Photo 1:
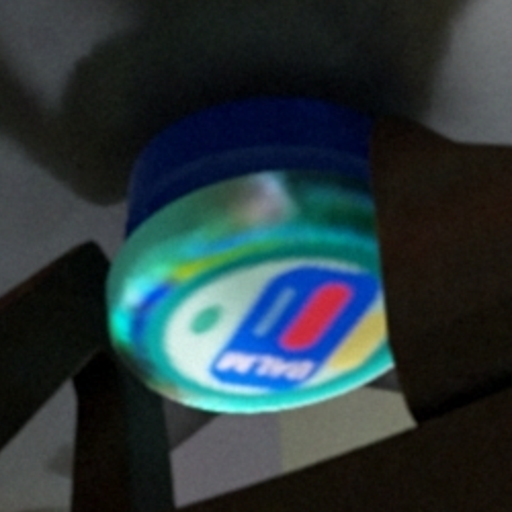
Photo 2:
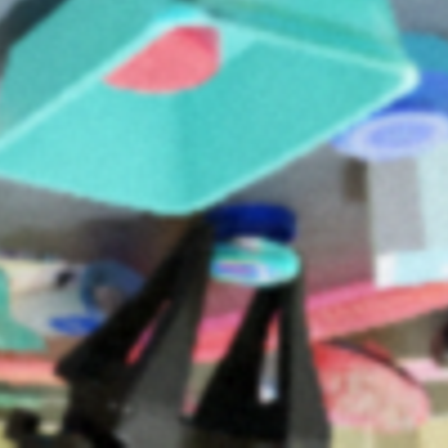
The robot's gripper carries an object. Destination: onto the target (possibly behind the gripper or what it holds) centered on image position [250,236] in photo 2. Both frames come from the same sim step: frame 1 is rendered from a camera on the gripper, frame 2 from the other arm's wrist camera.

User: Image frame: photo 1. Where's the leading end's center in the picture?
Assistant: (271, 283)
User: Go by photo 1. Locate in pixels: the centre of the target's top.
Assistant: (274, 238)
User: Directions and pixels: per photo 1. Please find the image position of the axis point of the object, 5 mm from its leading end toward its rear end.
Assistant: (279, 318)
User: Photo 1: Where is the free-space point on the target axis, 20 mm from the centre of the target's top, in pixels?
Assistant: (282, 391)
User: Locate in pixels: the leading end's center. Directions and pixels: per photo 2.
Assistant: (247, 255)
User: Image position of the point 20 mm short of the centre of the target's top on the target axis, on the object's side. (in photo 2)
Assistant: (251, 285)
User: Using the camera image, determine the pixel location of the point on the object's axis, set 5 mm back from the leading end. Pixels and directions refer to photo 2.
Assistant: (245, 267)
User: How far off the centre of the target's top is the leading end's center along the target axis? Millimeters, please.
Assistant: 7.1 mm
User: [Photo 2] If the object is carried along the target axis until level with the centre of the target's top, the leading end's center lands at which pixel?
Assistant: (247, 237)
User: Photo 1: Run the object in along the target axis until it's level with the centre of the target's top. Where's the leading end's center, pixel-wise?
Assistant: (269, 231)
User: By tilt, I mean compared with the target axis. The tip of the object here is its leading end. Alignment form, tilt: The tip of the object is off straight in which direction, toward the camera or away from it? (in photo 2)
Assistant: The tip is off straight by 2.5° away from the camera.
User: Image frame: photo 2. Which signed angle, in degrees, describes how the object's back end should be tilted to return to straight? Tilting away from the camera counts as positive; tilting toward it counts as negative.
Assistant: +2.5°
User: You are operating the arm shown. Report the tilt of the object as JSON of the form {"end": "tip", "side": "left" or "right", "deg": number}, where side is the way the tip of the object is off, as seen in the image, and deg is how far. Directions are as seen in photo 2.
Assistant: {"end": "tip", "side": "right", "deg": 8.3}
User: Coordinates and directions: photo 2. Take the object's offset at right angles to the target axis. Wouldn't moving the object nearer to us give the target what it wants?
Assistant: Yes
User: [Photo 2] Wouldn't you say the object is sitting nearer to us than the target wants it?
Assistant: No
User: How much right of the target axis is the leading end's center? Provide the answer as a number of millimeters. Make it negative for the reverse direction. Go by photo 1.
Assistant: -0.5
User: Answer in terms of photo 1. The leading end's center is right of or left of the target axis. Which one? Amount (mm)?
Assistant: 0.5 mm left
